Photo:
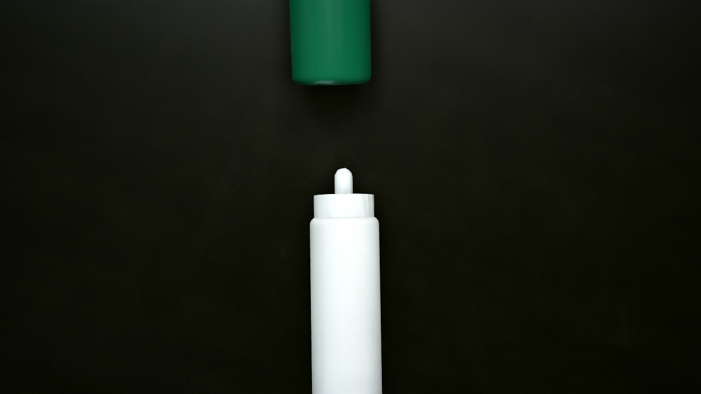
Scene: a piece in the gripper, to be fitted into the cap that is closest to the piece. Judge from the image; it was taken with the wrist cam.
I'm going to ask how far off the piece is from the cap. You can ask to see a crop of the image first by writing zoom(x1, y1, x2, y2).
zoom(150, 14, 530, 394)
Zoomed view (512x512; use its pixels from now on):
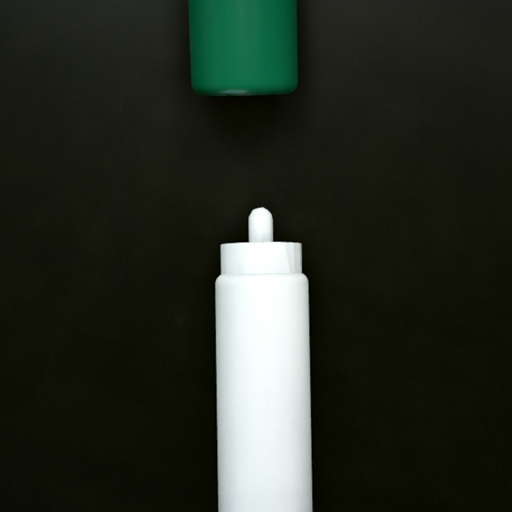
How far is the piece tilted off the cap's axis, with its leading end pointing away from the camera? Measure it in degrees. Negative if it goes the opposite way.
14
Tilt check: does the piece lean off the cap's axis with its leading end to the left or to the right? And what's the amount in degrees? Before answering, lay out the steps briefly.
Leading end at [260, 207]
50 mm back along its center line: [264, 482]
If it were straight, that would be at [266, 461]
The difference has a component of 2.5 px to the left
At about 5.32 px/mm, that's 2.5 / 5.32 = 0.5 mm
Its tail end leans asin(0.5 / 50) = 1° that way, so its leading end points to the right
Answer: 1 degree right
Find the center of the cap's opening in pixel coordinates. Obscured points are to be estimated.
[244, 93]
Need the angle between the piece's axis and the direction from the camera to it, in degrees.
85
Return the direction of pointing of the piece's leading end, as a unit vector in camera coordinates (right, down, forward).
[-0.02, -1.00, 0.05]
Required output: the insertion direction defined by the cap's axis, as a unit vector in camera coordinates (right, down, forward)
[-0.02, -0.98, -0.20]
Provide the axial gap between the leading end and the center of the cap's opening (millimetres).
20.8
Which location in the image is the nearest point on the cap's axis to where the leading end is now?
[248, 208]
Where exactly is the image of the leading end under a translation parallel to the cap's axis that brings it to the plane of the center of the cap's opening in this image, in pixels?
[257, 92]
